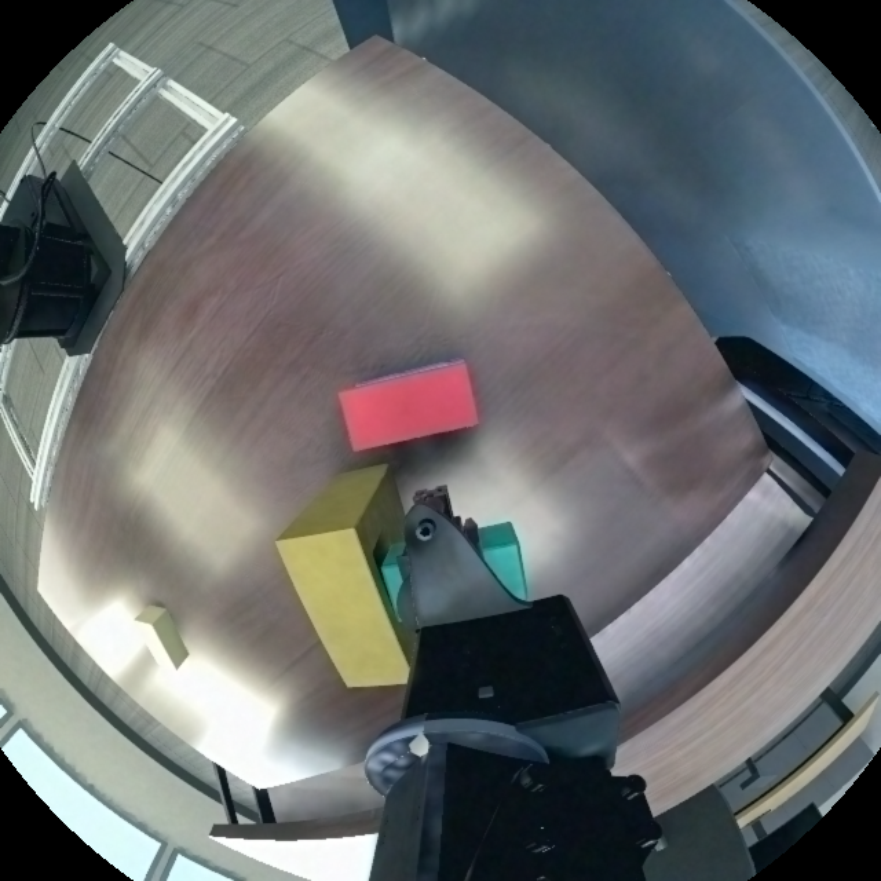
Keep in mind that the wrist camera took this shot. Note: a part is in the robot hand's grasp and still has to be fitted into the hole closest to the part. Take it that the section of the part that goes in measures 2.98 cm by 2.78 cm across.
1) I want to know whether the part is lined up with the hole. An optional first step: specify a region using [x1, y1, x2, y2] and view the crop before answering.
[370, 490, 580, 700]
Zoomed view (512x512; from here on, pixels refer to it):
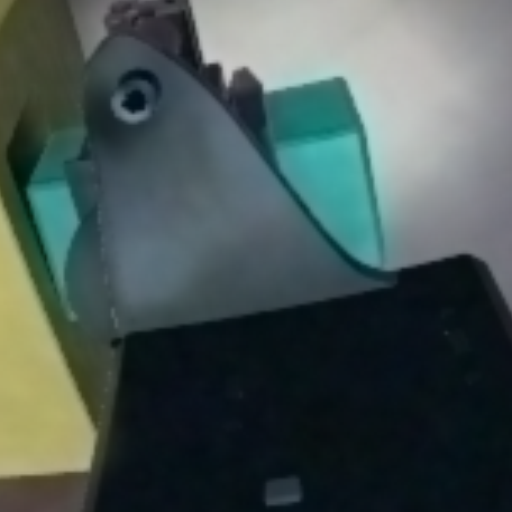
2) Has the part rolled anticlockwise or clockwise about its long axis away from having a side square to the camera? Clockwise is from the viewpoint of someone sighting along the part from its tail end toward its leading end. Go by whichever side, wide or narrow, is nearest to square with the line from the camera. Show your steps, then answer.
Across its leading end, its midline runs from (37, 155) to (77, 286)
Square to the camera, that would run from (45, 149) to (70, 296)
So it's rolled about 26° anticlockwise
Answer: anticlockwise
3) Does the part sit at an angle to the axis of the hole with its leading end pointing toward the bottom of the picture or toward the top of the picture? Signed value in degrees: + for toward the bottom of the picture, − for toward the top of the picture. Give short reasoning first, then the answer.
Leading end at (57, 223)
50 mm back along its center line: (315, 178)
If it were straight, that would be at (314, 174)
The difference has a component of 4.1 px toward the bottom of the picture
At about 5.22 px/mm, that's 4.1 / 5.22 = 0.8 mm
Its tail end leans asin(0.8 / 50) = 1° that way, so its leading end points toward the top of the picture
Answer: -1
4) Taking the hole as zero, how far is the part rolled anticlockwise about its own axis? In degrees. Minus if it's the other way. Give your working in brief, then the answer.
Across its leading end, its midline runs from (37, 155) to (77, 286)
Matched to the hole, that would run from (36, 159) to (78, 281)
So it's rolled about 6° clockwise
Answer: -6
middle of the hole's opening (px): (45, 187)
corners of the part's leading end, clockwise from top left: (50, 129), (86, 253), (66, 323), (22, 186)
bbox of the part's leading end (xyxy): [22, 129, 86, 323]
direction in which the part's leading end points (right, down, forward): [-0.97, 0.21, 0.08]
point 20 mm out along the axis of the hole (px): (145, 170)
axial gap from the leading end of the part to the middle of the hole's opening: 1.0 mm
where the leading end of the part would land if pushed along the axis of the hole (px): (52, 224)
